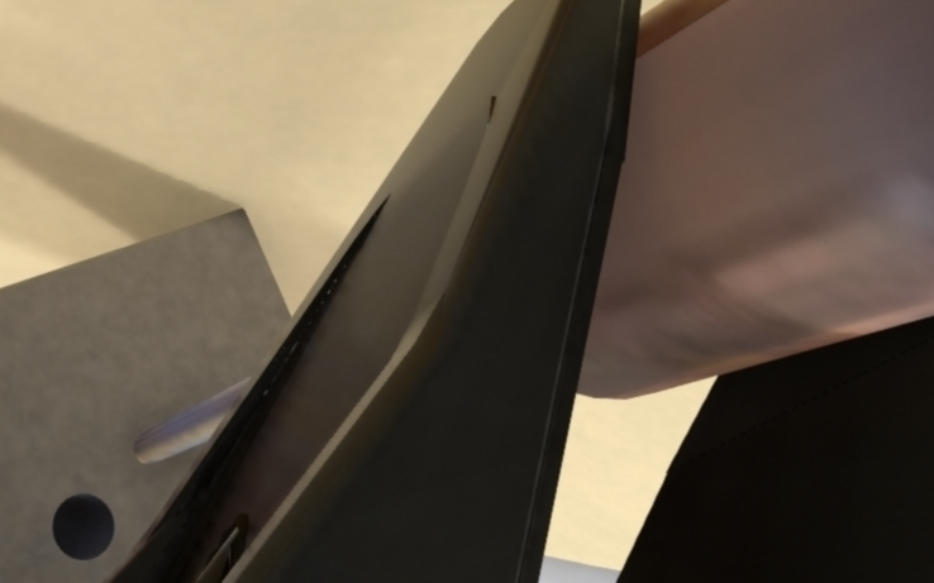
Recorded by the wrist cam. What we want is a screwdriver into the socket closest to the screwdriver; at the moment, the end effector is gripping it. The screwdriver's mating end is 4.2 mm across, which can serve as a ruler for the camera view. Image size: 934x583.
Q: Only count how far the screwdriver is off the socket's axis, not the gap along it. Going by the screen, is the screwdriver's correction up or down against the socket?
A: The correction is down on the screen.
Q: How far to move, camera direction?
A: 4 mm toward the camera.
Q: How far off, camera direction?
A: 4 mm too far from the camera.
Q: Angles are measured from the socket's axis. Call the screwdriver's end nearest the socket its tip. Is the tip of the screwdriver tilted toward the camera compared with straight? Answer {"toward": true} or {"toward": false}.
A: {"toward": false}
